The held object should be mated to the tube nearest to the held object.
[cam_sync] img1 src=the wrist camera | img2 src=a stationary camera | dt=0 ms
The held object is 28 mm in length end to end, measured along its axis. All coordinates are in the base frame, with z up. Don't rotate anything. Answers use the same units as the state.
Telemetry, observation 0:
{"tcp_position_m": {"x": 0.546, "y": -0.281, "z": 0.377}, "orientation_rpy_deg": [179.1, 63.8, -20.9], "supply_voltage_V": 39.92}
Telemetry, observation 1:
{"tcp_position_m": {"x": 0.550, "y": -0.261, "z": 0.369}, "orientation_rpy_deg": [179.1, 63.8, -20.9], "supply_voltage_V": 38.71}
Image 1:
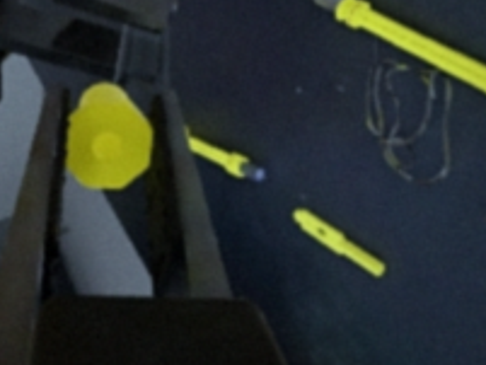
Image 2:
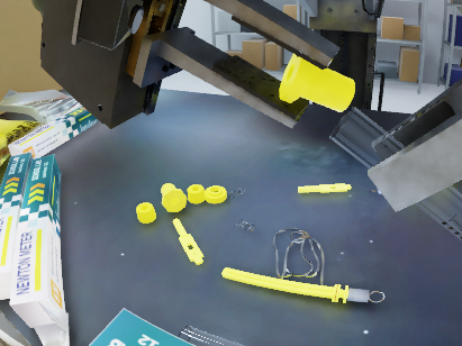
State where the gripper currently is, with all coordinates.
{"x": 0.550, "y": -0.261, "z": 0.369}
